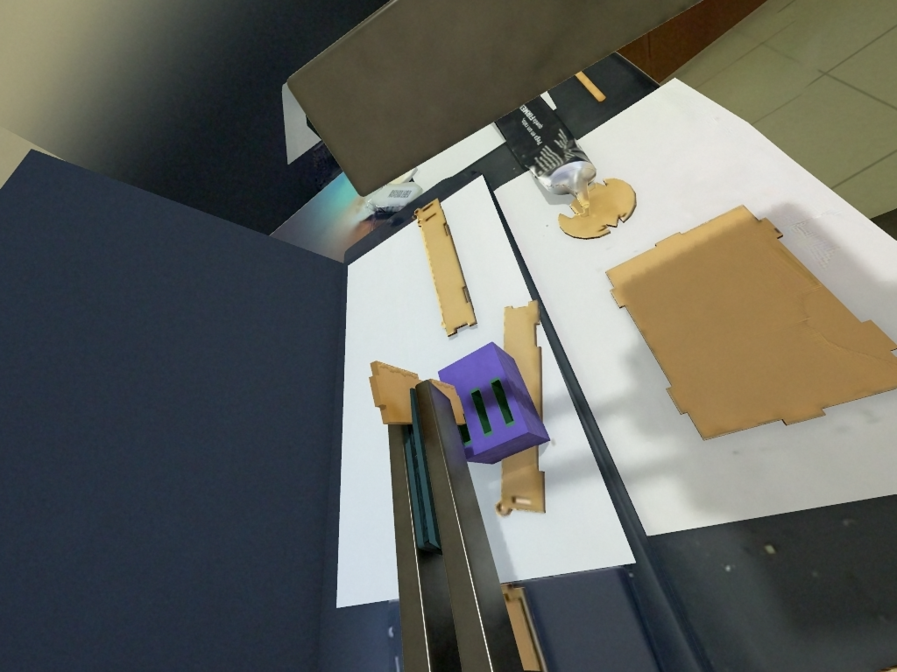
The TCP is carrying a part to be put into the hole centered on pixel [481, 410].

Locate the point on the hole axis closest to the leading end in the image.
[479, 409]
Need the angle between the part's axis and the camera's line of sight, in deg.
19 degrees
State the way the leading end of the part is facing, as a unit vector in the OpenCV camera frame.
[0.35, 0.24, 0.90]
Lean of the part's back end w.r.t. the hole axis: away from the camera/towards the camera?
towards
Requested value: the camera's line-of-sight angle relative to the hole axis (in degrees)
28 degrees
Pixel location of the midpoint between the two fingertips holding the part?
[419, 400]
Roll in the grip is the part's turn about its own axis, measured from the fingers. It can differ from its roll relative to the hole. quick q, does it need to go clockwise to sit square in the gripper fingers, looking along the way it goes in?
no
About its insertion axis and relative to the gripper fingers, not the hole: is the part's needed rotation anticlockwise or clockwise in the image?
anticlockwise
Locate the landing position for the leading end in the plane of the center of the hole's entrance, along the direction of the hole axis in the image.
[462, 406]
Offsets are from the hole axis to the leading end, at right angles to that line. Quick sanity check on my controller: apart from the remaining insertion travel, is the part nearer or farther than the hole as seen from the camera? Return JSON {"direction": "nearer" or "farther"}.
{"direction": "farther"}
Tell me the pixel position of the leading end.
[459, 405]
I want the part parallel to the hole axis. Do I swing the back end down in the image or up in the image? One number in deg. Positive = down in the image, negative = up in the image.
-3
